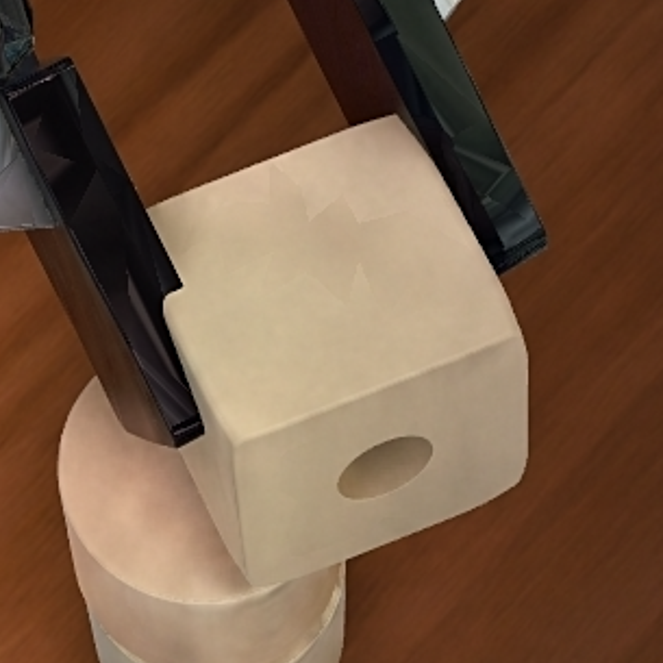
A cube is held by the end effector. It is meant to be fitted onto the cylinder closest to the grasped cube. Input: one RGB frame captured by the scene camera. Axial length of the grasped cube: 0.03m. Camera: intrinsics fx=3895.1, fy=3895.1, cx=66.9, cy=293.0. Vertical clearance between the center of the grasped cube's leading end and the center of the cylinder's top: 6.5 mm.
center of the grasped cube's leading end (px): (333, 432)
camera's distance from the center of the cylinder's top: 39.4 cm
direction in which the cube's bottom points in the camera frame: [0.10, 0.53, 0.84]

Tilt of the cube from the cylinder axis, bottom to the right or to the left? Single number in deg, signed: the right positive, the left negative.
3.7
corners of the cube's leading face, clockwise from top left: (142, 378), (412, 272), (529, 488), (249, 601)
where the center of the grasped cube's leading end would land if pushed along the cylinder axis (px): (332, 452)
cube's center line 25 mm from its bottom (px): (321, 299)

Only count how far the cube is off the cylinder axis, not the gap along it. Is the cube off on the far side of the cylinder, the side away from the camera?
Yes

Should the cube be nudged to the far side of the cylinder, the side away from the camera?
No
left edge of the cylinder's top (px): (55, 463)

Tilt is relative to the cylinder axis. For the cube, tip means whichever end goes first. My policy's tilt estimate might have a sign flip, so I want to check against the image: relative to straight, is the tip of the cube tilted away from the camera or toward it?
The tip is tilted toward the camera.

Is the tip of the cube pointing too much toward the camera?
Yes
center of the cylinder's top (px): (200, 465)

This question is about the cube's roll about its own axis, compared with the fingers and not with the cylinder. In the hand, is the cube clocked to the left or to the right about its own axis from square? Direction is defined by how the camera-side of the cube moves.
left
